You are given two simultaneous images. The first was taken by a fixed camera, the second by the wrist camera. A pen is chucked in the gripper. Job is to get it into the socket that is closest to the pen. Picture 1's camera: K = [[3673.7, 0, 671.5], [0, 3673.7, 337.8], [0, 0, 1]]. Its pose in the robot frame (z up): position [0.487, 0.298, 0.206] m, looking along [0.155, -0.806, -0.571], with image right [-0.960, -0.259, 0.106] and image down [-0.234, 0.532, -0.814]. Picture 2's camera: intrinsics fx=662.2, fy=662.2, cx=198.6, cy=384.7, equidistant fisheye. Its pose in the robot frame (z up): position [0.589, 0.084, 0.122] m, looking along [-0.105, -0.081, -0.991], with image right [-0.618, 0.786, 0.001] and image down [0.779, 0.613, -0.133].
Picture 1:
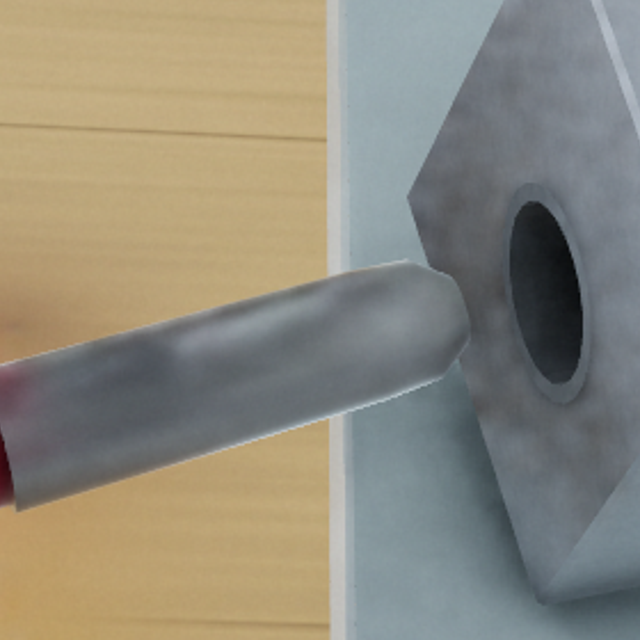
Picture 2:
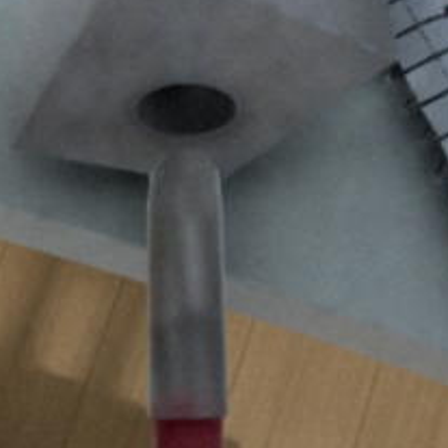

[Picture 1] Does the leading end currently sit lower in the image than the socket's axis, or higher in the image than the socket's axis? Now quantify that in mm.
Lower, 0.1 mm
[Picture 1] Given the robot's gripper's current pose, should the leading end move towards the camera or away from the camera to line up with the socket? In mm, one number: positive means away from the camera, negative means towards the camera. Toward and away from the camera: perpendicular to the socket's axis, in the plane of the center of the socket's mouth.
-0.6
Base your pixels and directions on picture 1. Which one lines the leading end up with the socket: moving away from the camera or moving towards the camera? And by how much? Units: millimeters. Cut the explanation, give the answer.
Towards, 0.6 mm
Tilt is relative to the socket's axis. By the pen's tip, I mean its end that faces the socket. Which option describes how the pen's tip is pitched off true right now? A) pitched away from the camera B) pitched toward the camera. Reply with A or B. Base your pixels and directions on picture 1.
B
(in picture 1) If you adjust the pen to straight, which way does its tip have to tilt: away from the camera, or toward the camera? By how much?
Away from the camera, 5.2 degrees
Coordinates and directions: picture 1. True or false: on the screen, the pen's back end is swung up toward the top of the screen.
False
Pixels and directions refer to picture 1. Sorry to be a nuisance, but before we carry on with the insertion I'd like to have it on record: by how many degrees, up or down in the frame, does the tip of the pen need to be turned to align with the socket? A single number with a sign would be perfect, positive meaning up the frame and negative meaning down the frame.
-6.4°
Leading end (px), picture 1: (463,307)
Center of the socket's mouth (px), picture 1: (545,293)
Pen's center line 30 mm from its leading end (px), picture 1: (121,406)
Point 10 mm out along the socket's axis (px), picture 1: (435,311)
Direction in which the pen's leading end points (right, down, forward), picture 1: [0.91, -0.27, 0.30]
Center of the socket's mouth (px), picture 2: (186,110)
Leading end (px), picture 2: (184,151)
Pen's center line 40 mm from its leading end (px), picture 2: (188,412)
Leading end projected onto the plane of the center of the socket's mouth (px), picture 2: (183,112)
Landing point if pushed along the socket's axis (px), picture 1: (543,294)
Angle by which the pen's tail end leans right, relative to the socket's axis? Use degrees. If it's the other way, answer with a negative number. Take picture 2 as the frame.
-0.1
